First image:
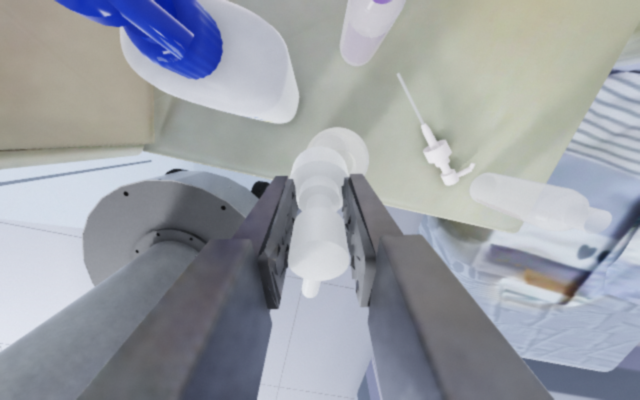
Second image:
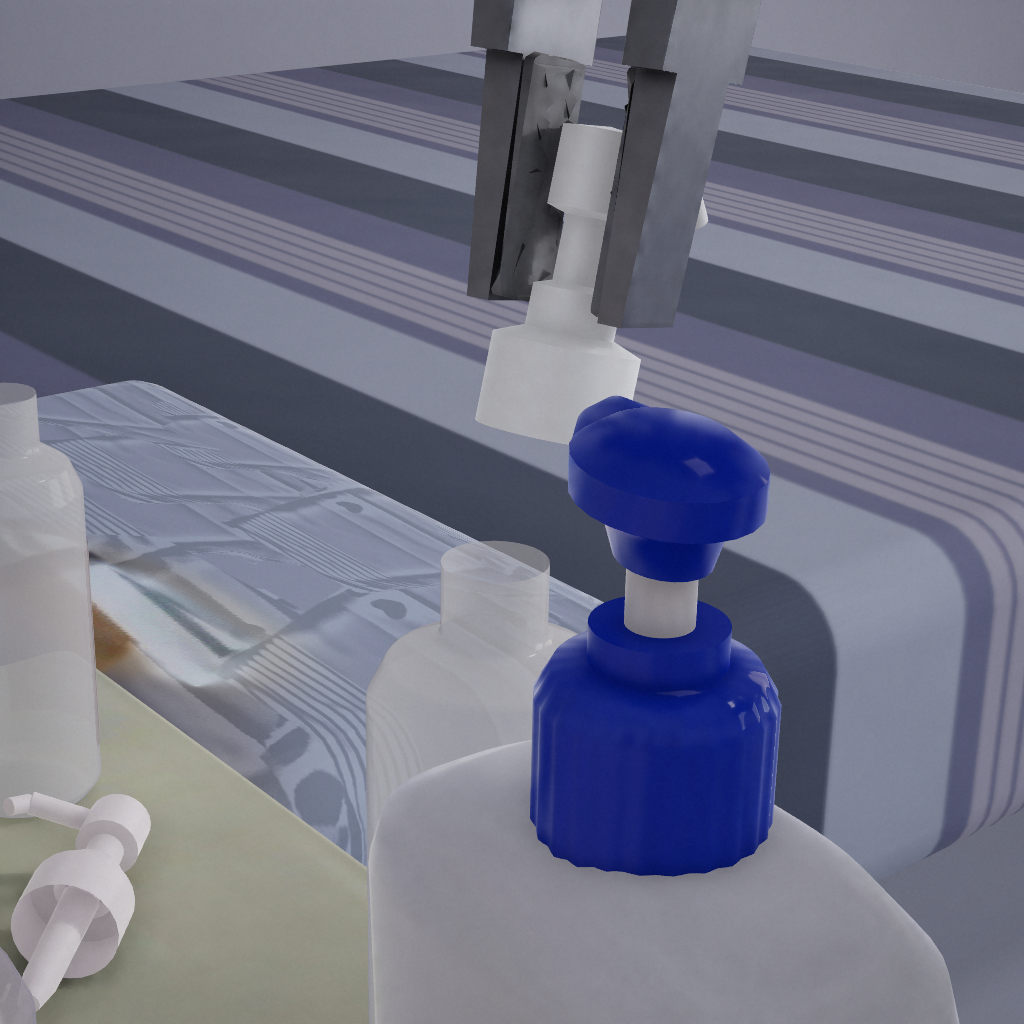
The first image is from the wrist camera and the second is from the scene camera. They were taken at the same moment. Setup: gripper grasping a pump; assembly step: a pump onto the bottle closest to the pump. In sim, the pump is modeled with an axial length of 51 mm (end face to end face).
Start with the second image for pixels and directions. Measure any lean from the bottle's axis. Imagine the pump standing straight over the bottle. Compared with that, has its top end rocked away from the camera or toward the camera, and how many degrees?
Away from the camera, 15.0 degrees.

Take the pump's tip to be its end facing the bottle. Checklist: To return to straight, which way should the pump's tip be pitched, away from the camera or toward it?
The tip should be pitched 15.0° away from the camera.

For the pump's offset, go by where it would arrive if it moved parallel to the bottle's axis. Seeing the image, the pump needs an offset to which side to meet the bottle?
The left

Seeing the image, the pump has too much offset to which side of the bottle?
The right

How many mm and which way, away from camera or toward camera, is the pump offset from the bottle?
7.6 mm toward the camera.

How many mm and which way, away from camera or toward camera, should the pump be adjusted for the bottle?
7.6 mm away from the camera.

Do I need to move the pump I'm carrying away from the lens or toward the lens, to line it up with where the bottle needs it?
I need to move it away from the lens.

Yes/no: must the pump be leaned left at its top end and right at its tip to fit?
yes

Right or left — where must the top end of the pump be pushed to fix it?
It must be pushed to the left.
